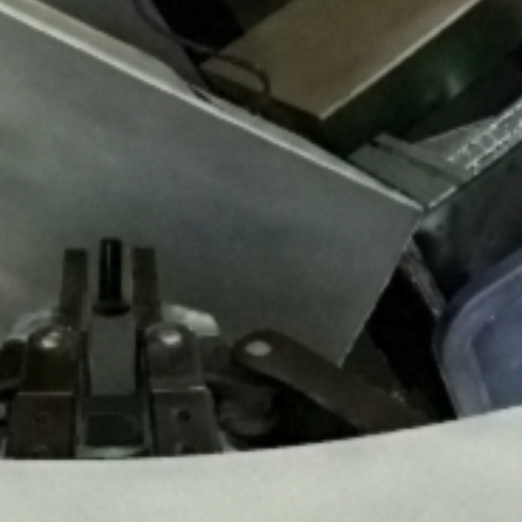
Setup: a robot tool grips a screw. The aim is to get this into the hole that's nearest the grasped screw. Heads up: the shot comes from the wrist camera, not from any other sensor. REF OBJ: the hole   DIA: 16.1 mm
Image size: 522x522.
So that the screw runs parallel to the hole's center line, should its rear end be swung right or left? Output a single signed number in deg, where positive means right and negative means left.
0
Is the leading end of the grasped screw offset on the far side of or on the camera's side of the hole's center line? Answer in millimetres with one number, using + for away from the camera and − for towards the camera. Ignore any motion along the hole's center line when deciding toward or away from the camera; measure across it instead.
2.9
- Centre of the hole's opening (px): (107, 427)
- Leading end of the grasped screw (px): (109, 315)
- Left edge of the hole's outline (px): (78, 426)
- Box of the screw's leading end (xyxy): [88, 309, 130, 321]
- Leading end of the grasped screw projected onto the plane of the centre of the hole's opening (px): (107, 422)
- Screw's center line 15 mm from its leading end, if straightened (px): (110, 264)
